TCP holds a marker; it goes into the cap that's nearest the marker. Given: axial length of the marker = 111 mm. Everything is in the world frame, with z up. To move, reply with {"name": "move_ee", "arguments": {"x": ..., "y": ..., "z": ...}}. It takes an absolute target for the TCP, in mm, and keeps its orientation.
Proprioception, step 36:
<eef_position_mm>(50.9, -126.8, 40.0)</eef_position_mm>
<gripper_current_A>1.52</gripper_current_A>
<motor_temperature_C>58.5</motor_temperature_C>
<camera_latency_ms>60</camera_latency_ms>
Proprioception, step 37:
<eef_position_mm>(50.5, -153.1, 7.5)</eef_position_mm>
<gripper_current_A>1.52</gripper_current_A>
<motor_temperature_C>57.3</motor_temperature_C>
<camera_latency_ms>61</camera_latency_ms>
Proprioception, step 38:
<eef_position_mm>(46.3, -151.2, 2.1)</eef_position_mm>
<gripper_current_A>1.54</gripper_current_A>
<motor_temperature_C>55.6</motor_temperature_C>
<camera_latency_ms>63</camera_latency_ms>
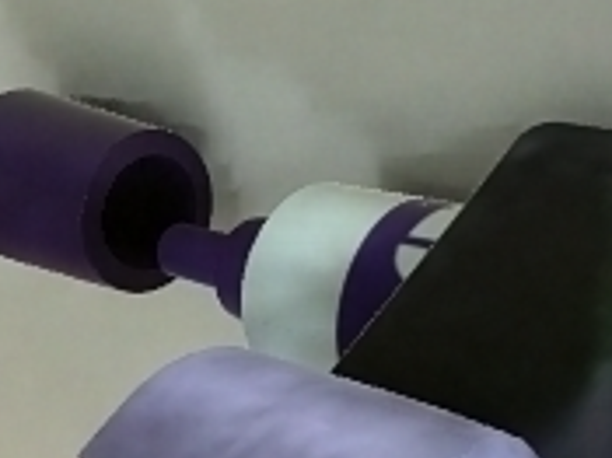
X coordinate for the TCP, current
46.3 mm
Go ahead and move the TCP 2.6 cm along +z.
{"name": "move_ee", "arguments": {"x": 46.3, "y": -151.2, "z": 28.1}}
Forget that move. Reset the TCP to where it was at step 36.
{"name": "move_ee", "arguments": {"x": 50.9, "y": -126.8, "z": 40.0}}
